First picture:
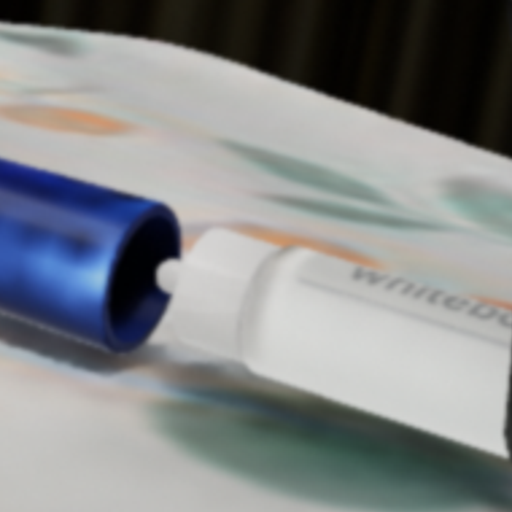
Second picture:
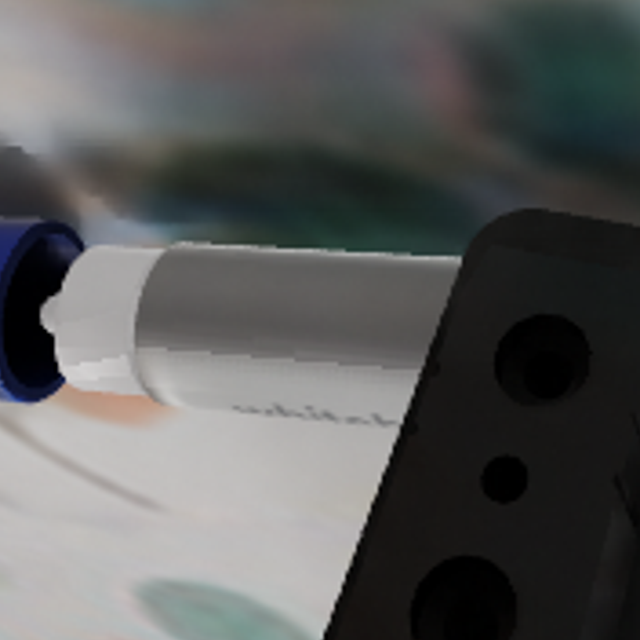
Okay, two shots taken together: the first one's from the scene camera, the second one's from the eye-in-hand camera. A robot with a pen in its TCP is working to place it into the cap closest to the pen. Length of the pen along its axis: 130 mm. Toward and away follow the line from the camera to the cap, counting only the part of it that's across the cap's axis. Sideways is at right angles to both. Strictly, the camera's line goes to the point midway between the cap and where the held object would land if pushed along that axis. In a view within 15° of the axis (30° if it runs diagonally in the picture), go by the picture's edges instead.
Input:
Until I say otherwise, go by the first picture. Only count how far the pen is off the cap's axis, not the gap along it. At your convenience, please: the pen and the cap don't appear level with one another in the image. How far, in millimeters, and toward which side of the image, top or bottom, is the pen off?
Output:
Toward the top, 1.3 mm
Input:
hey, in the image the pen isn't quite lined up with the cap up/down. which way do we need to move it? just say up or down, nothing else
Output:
down
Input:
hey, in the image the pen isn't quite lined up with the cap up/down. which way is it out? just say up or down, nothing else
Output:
up
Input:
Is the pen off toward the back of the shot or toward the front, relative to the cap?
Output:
Toward the back
